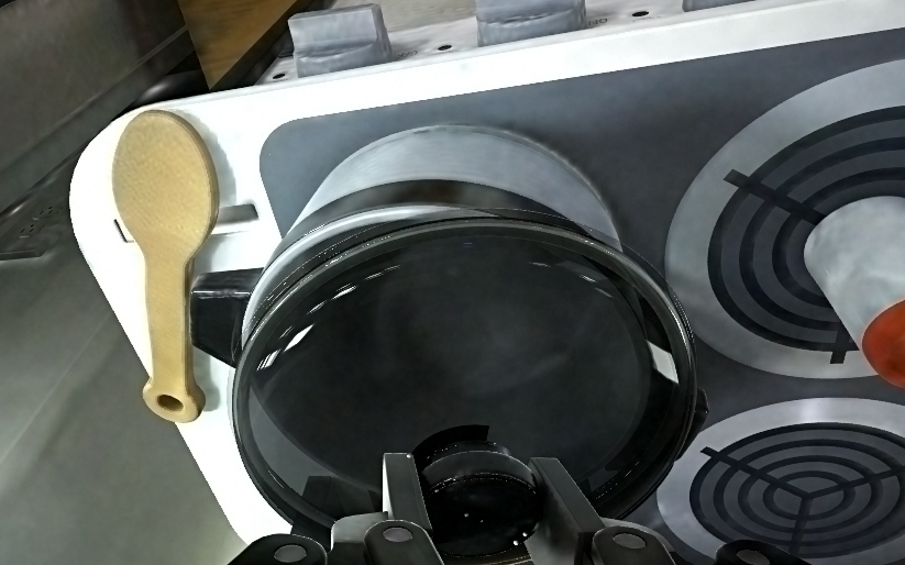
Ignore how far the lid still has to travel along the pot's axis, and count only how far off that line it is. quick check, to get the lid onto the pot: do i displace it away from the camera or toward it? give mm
away from the camera, 18.2 mm
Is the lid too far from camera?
No
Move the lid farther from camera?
Yes
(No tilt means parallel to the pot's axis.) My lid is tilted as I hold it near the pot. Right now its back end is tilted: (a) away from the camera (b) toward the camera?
b
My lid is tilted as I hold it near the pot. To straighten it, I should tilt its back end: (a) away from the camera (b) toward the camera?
a
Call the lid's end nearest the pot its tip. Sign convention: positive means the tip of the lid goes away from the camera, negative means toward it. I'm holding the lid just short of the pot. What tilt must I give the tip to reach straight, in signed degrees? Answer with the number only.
-3
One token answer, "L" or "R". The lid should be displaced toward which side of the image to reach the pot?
L
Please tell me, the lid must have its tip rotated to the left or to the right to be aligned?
To the right.
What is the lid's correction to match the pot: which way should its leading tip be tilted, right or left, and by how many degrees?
Right, 12 degrees
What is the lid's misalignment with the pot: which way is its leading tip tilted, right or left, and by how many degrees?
Left, 12 degrees
